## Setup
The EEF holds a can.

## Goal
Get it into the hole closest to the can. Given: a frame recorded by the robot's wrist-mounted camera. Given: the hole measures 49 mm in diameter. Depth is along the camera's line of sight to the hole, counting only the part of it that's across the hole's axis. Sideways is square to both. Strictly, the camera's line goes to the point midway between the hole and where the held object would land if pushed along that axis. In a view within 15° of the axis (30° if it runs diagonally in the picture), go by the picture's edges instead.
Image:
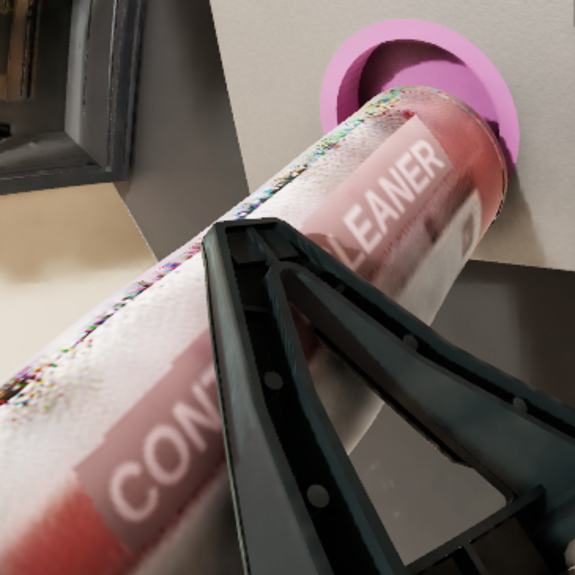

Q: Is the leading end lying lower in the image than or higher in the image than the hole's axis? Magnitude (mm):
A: 10.1 mm lower
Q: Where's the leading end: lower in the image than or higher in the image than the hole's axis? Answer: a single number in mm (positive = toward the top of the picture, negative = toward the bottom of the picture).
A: -10.1
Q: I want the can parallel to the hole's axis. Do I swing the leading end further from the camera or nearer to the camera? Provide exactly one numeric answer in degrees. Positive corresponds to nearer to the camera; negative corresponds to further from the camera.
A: 0
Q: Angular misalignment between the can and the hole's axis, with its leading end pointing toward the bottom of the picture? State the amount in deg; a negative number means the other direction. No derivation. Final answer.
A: 0
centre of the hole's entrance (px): [414, 126]
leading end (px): [425, 167]
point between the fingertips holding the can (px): [188, 332]
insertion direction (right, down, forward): [0.44, -0.47, 0.76]
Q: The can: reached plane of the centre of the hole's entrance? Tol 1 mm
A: no
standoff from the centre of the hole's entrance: 3.4 mm
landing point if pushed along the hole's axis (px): [430, 162]
